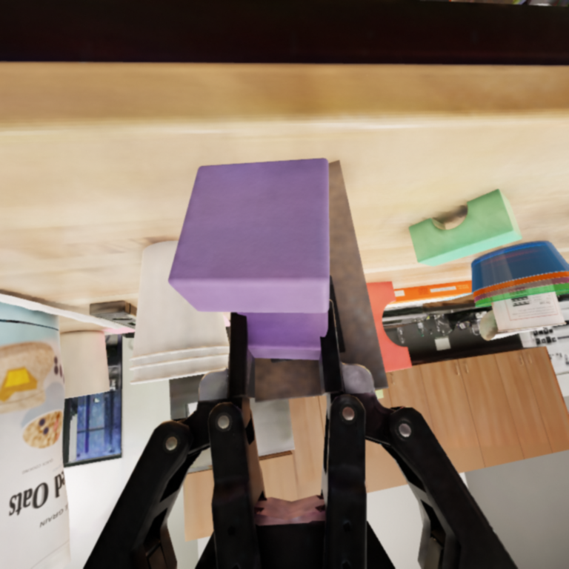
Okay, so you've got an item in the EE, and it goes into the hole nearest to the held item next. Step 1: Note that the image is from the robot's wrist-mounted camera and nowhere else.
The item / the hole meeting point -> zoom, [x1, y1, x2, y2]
[120, 140, 420, 440]
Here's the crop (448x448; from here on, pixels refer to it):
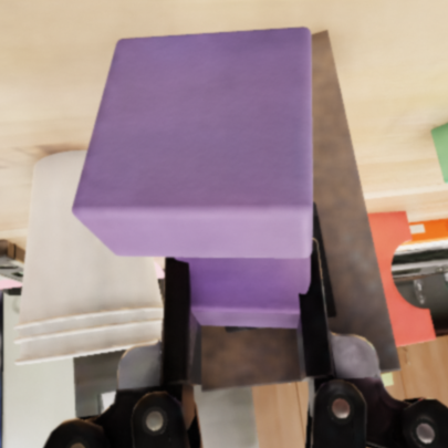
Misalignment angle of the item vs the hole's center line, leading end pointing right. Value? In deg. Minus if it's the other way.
-8
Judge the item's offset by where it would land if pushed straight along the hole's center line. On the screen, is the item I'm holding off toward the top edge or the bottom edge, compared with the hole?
bottom
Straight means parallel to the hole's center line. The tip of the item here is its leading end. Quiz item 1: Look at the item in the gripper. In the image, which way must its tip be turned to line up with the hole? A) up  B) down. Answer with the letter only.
A
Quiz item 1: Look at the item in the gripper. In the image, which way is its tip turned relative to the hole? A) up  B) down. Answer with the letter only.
B
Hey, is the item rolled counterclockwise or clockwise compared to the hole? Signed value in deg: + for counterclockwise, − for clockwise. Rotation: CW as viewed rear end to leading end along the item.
-9
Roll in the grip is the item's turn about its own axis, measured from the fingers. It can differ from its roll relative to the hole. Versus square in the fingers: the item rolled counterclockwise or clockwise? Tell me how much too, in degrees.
Clockwise, 6°
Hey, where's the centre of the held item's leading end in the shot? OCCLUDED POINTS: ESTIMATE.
(251, 266)
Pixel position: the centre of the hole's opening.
(270, 266)
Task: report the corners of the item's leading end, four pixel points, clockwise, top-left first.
(200, 212), (310, 212), (310, 329), (186, 325)
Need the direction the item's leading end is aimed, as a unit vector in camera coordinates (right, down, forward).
[0.13, 0.45, 0.88]
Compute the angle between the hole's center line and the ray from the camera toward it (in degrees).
14°
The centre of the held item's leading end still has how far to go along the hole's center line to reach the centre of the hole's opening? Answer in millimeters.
Unclear when looking along the axis: probably 6 to 23 mm. A side view would help.
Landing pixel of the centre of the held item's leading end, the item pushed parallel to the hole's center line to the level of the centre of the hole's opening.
(262, 270)
